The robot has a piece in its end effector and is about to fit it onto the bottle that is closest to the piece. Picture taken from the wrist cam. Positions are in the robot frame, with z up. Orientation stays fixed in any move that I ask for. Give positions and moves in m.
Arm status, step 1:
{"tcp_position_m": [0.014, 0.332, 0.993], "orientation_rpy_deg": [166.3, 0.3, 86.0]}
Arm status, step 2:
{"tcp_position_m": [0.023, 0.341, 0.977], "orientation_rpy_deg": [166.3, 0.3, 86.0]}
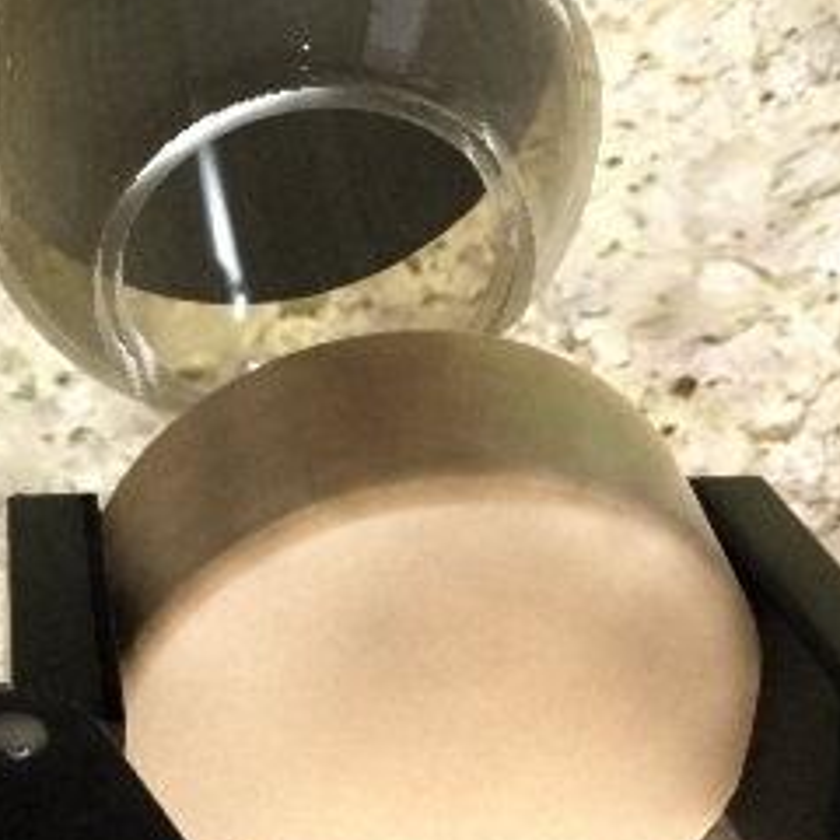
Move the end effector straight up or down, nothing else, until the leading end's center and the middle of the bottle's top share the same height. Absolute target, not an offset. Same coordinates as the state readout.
[0.023, 0.341, 0.945]
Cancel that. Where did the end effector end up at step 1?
[0.014, 0.332, 0.993]
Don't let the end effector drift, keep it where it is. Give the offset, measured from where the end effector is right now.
[0.000, 0.000, 0.000]
